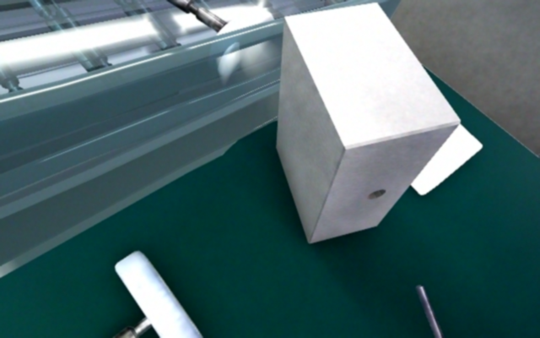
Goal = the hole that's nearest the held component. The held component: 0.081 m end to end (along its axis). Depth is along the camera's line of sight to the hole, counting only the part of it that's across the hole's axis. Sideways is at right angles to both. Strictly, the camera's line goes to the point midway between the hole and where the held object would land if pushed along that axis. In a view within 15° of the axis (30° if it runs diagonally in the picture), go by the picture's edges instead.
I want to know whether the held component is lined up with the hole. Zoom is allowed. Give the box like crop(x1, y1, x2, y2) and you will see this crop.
crop(240, 78, 500, 338)
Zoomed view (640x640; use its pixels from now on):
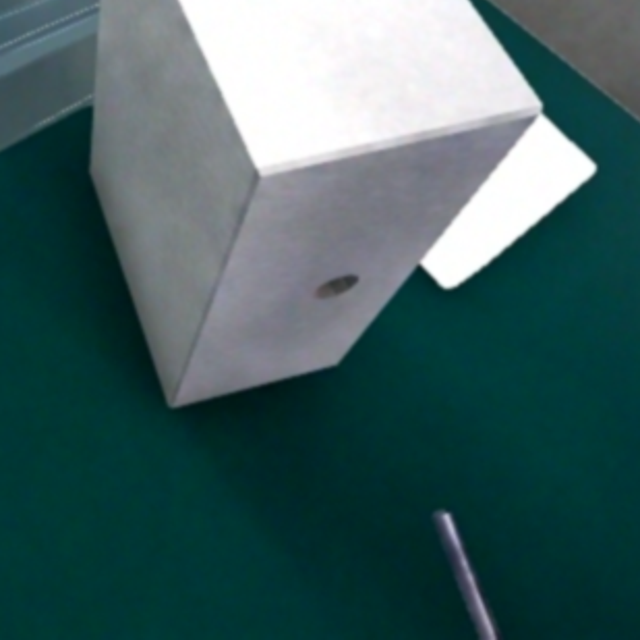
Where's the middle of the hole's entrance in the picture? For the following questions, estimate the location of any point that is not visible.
(335, 287)
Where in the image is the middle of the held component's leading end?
(439, 510)
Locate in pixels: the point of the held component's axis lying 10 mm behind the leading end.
(475, 600)
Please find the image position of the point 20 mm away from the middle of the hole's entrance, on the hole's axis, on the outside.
(405, 434)
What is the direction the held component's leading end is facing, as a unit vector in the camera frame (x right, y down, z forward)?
[-0.27, -0.91, 0.30]
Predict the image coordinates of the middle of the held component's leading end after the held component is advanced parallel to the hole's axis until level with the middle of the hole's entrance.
(338, 298)
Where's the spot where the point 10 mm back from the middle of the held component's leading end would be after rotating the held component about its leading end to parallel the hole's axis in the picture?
(482, 600)
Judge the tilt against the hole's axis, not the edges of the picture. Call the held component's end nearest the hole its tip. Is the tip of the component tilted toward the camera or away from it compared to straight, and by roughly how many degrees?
Toward the camera, 10.8°
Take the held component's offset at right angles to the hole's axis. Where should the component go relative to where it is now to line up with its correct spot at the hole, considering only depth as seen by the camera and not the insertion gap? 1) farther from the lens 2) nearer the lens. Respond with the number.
2
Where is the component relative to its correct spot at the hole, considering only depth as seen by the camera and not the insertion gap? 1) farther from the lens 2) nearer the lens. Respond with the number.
1
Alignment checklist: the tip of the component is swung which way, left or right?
right
